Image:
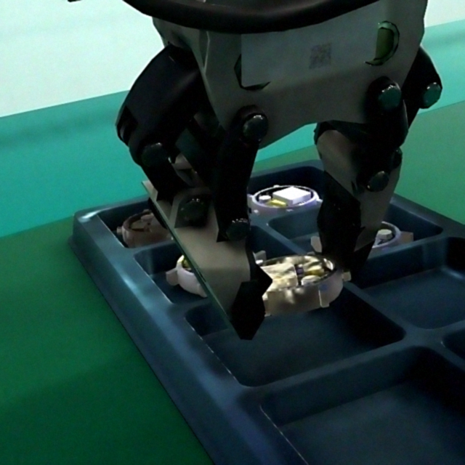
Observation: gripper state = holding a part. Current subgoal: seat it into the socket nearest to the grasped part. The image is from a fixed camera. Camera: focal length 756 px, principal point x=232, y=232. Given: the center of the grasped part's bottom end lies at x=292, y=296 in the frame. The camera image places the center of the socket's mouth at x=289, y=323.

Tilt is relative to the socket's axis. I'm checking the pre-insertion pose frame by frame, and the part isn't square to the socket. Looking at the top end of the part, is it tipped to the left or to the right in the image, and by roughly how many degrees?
To the left, about 5°
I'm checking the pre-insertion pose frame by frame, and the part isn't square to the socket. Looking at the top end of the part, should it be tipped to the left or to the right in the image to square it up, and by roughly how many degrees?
To the right, about 5°
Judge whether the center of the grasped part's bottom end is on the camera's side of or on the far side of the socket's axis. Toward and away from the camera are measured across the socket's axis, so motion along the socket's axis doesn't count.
far side
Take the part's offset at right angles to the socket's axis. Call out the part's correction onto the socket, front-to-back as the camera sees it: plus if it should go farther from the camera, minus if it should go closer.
-2.1 mm
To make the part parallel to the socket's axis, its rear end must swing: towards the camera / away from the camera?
towards
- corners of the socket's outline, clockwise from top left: x=179, y=311, x=322, y=271, x=412, y=336, x=246, y=390
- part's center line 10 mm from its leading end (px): x=288, y=270
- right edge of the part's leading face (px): x=342, y=289
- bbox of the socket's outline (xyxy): [179, 271, 412, 390]
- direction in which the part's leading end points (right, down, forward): [0.17, 0.95, 0.28]
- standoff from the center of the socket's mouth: 9.7 mm
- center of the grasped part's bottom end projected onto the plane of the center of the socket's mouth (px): x=293, y=320
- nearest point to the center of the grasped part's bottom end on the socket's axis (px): x=287, y=299
